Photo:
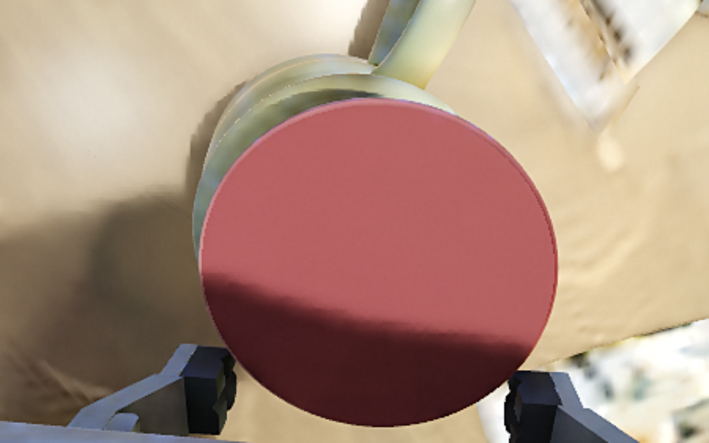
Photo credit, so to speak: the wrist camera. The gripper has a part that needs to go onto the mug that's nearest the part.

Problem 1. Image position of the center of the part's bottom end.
[374, 276]
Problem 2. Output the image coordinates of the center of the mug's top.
[353, 241]
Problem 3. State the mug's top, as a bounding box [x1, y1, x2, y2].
[200, 86, 498, 367]
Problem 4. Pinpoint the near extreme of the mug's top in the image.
[299, 96]
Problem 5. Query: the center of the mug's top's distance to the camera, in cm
18.4 cm
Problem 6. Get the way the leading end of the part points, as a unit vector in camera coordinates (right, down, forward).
[0.08, -0.38, 0.92]
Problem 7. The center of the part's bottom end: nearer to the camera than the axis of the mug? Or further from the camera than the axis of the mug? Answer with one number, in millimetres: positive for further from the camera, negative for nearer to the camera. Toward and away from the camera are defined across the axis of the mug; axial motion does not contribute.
-3.8
